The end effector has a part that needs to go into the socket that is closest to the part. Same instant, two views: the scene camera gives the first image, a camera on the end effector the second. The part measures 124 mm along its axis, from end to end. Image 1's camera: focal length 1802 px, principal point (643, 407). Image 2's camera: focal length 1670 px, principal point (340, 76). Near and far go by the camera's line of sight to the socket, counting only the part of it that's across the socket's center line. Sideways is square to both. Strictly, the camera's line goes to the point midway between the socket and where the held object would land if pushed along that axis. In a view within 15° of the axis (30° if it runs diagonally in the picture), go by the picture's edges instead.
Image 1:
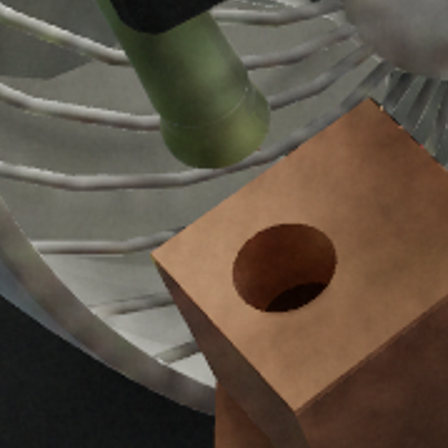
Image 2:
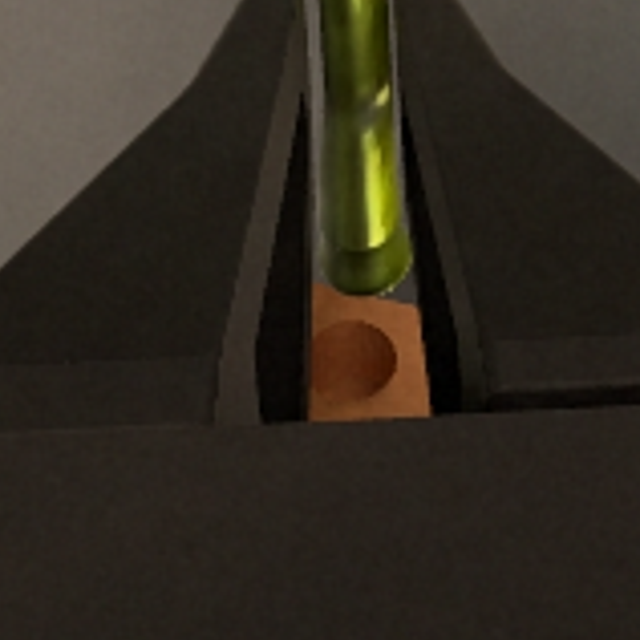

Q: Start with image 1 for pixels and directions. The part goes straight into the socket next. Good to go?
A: No. Tilt the part's rear end 3 degrees right and 3 degrees farther from the camera, pivoting on its leading end. Move the part 3.2 mm closer to the camera. Then slide it straight in.
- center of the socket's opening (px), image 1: (284, 267)
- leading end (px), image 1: (223, 131)
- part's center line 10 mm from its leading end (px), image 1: (194, 75)
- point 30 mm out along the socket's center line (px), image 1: (216, 103)
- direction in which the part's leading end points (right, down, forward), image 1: [0.07, 0.40, 0.91]
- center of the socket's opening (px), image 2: (349, 360)
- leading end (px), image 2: (365, 266)
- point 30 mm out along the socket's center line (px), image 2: (335, 211)
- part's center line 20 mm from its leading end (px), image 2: (354, 144)
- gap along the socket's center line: 21.7 mm
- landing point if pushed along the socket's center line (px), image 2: (372, 370)
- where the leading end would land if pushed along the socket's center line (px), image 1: (272, 246)

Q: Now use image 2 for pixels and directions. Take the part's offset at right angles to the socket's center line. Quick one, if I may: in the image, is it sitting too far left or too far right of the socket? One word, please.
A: right

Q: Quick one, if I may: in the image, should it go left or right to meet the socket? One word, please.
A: left
